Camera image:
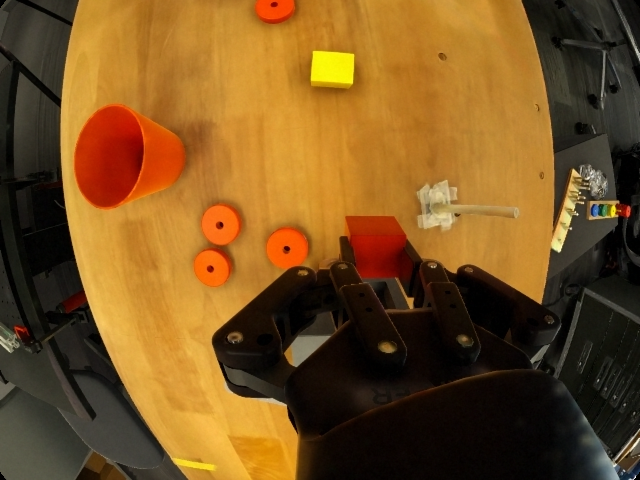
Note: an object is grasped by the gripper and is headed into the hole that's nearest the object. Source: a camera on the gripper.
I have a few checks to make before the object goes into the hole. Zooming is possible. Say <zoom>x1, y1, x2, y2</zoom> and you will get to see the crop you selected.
<zoom>280, 170, 470, 360</zoom>
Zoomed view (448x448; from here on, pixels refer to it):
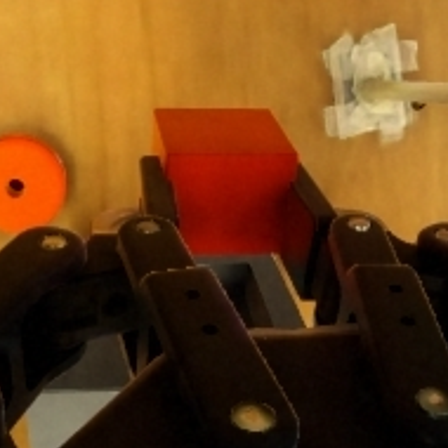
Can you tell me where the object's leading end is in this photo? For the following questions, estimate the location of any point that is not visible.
(214, 224)
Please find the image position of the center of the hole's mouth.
(207, 296)
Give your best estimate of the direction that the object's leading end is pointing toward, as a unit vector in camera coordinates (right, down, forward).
[0.01, 0.91, 0.42]
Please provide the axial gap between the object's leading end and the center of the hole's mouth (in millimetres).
32.3
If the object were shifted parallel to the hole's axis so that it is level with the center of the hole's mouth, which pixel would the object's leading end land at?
(205, 316)
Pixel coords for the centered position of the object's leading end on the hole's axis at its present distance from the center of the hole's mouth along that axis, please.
(216, 206)
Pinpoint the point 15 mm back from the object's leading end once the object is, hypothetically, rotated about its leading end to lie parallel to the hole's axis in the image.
(219, 175)
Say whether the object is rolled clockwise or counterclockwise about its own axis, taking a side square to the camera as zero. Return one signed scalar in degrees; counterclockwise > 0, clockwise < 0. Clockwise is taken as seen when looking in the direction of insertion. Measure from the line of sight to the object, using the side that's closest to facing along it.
12
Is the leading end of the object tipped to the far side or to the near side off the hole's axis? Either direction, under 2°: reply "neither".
neither
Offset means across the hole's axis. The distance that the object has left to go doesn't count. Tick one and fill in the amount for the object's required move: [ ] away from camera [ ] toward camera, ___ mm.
Away from camera, 10.3 mm
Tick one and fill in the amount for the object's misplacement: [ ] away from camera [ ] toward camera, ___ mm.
Toward camera, 10.3 mm
